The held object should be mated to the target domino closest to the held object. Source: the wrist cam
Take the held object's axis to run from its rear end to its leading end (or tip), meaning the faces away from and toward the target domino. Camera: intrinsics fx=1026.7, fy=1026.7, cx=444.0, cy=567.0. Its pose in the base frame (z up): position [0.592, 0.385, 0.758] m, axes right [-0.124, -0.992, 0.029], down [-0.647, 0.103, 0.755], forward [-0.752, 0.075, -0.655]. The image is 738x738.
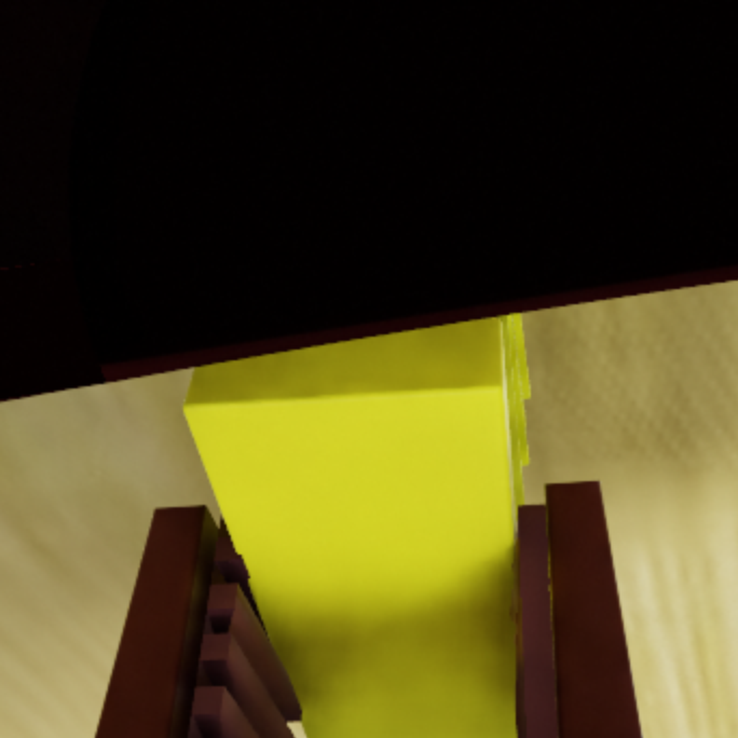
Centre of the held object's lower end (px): [396, 554]
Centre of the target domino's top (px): [413, 379]
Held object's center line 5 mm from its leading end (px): [392, 600]
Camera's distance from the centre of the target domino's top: 10.6 cm
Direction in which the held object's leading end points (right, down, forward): [0.03, -0.75, 0.66]
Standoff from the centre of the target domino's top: 2.60 cm
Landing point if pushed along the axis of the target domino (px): [396, 358]
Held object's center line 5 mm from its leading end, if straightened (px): [396, 601]
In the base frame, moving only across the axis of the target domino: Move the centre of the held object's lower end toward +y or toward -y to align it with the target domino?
-y
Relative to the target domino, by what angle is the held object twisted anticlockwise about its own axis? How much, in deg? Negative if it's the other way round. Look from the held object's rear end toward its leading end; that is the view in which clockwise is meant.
-1
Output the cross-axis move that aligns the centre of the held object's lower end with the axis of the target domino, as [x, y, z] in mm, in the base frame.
[-2.9, -1.2, 0.0]
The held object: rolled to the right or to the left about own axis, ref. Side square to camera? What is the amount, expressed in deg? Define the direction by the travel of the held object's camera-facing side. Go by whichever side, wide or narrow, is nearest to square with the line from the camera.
Left, 11 degrees
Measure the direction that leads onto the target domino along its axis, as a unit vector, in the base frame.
[0.00, 0.00, -1.00]
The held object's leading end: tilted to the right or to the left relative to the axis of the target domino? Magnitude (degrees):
Right, 3 degrees
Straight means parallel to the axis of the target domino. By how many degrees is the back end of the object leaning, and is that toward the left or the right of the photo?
3°, toward the left.
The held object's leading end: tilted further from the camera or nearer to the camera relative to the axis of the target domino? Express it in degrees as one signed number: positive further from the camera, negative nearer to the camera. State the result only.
0
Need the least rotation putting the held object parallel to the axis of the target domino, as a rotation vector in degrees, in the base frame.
[3, -1, 0]
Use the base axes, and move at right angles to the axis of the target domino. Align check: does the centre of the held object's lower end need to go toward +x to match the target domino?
No
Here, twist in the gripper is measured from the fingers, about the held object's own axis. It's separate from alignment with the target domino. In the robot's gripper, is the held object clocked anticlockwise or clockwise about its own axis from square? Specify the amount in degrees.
Clockwise, 1 degree
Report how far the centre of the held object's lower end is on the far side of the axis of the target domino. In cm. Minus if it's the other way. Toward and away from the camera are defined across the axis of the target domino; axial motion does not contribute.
-0.27
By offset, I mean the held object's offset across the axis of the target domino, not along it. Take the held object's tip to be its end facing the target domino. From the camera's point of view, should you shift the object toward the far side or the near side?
The far side
